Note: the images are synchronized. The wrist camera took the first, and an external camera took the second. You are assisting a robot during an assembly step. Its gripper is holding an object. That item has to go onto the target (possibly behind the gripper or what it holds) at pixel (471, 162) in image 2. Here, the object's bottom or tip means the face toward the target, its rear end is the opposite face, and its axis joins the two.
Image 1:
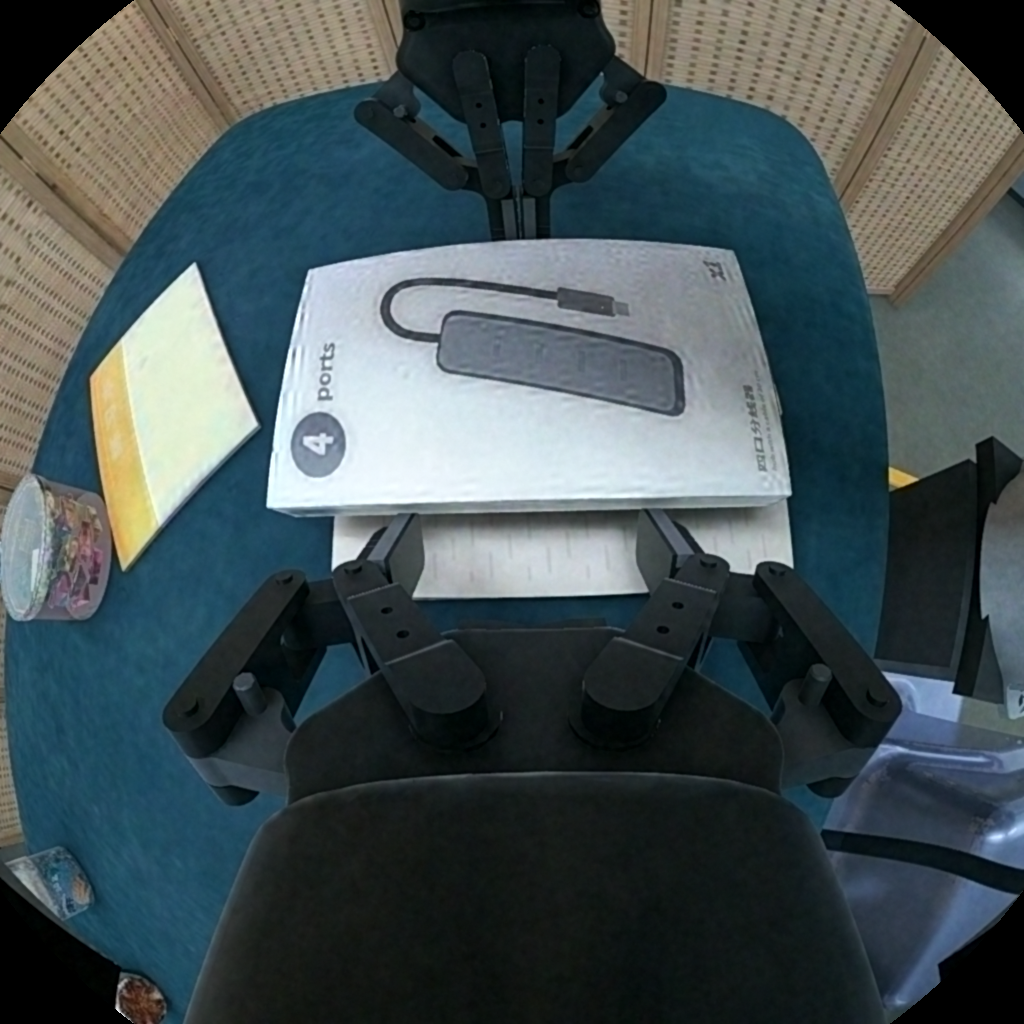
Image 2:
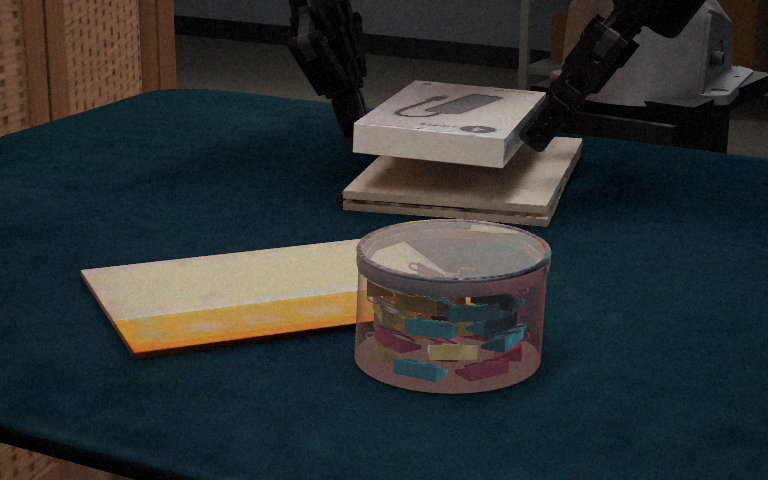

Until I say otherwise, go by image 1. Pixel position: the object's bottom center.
[530, 375]
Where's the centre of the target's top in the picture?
[559, 423]
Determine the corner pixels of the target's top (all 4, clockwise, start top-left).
[356, 314], [741, 298], [796, 580], [329, 596]
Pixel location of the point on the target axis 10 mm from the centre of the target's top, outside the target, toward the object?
[559, 414]
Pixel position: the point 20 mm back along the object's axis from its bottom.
[528, 349]
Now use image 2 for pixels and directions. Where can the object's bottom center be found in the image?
[455, 133]
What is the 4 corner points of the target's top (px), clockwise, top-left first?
[342, 190], [410, 126], [583, 138], [547, 206]
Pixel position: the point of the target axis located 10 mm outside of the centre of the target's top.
[471, 150]
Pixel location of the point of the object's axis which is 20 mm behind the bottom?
[456, 108]
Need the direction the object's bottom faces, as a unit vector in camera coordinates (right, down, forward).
[-0.05, 0.96, 0.29]
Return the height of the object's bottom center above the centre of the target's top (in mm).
24.9 mm
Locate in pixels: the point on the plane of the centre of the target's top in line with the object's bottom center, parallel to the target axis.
[454, 164]
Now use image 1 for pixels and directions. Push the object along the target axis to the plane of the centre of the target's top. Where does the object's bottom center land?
[533, 401]
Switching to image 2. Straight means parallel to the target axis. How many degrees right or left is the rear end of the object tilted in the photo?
2° right.
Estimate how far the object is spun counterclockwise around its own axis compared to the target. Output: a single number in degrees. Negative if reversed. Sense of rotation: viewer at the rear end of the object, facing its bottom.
0
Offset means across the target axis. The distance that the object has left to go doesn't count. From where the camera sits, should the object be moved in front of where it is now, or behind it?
behind
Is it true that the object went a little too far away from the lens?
No
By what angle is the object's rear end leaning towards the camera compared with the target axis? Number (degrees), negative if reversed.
-1
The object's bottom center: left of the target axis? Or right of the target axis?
Left
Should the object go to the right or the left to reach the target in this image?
The right
